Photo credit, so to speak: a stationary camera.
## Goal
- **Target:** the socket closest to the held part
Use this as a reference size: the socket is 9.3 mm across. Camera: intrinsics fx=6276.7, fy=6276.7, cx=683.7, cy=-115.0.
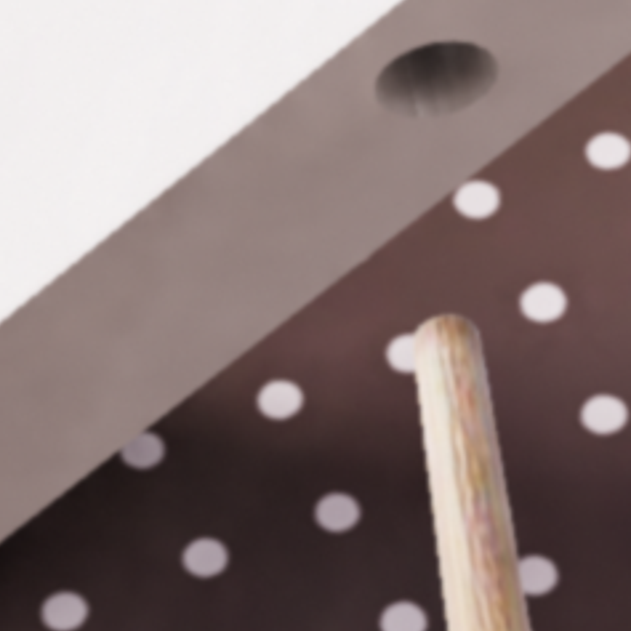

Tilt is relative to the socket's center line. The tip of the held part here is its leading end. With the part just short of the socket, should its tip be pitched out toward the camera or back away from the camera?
Out toward the camera
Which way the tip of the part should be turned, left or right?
It should be turned to the left.
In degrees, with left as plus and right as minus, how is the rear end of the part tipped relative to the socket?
+3.7°
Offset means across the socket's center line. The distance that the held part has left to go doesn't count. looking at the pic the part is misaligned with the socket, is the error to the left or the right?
to the left
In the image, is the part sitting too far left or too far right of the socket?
Left
